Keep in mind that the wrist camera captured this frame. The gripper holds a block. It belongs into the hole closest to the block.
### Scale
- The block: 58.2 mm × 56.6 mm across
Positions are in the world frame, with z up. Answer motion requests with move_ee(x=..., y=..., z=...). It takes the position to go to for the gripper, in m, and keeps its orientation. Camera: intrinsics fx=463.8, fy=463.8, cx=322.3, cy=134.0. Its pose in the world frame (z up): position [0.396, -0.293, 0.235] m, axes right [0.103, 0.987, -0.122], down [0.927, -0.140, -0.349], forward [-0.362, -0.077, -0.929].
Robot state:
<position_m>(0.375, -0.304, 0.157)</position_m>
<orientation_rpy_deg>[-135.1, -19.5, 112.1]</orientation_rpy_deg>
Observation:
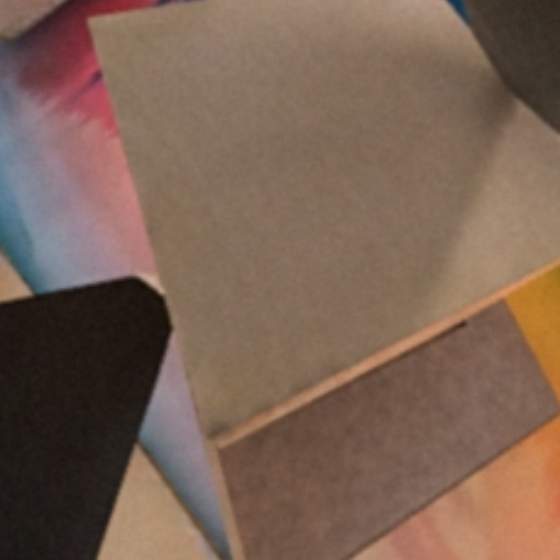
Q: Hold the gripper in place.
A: move_ee(x=0.375, y=-0.304, z=0.157)
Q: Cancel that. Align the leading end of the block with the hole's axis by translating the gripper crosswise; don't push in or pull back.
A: move_ee(x=0.373, y=-0.292, z=0.151)
